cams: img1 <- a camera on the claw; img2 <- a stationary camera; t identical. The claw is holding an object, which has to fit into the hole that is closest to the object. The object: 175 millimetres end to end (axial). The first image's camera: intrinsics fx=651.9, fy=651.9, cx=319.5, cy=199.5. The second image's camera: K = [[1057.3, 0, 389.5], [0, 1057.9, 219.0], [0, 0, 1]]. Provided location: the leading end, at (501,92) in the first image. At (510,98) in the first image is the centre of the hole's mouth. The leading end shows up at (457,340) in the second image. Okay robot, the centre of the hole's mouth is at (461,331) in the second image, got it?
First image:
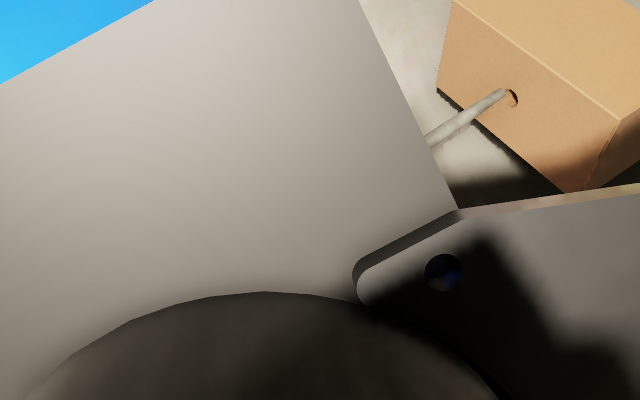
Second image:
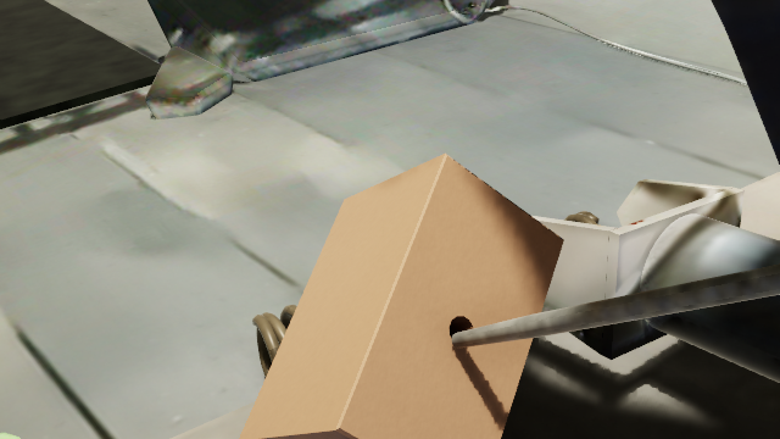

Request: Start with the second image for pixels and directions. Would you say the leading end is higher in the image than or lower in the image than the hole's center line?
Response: lower
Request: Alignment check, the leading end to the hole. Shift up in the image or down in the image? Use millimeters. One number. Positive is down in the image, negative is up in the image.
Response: -1.6
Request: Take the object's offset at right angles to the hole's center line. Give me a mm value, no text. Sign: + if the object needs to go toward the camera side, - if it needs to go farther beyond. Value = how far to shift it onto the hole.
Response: -2.3
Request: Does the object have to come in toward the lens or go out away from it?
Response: out
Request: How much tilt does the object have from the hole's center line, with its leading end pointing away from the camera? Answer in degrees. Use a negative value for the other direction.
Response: -5
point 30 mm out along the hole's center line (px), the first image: (433,141)
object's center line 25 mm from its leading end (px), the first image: (439,133)
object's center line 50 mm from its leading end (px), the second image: (667,300)
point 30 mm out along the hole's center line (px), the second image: (566,308)
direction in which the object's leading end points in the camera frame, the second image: [-0.61, 0.21, 0.76]
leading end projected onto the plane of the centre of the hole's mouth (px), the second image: (454,341)
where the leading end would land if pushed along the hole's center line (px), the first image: (504,91)
